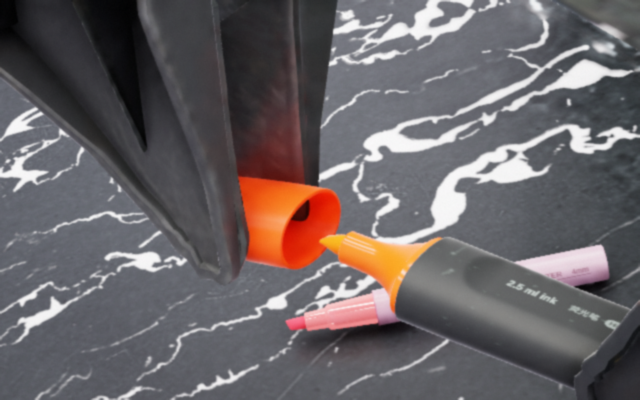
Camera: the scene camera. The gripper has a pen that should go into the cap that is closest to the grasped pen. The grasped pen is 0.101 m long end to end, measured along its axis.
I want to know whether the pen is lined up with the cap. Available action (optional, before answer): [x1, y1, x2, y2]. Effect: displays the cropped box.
[190, 100, 440, 350]
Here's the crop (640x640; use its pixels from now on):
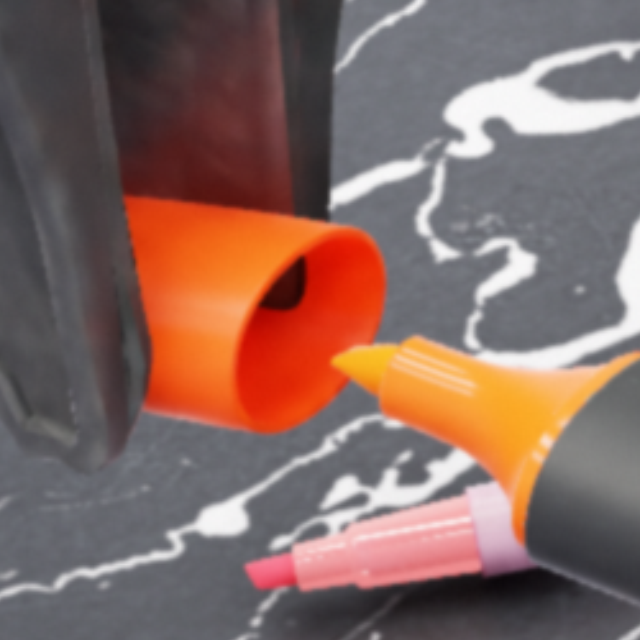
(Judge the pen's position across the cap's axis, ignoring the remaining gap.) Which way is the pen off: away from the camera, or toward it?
toward
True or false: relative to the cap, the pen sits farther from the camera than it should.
False
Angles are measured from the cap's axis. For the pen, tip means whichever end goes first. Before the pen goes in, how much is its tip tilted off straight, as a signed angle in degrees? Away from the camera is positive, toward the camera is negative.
-6°
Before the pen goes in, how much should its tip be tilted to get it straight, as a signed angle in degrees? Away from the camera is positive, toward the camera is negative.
+6°
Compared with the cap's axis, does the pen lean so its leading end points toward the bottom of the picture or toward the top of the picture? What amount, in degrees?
up, 10 deg
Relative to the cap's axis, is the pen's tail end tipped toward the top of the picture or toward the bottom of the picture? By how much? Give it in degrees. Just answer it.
down, 10 deg
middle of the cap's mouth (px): (310,329)
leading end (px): (341,352)
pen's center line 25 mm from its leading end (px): (579,447)
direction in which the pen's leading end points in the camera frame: [-0.84, -0.33, 0.43]
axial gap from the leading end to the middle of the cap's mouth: 5.7 mm
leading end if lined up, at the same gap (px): (362,339)
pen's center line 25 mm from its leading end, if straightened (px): (580,396)
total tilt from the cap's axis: 12 deg
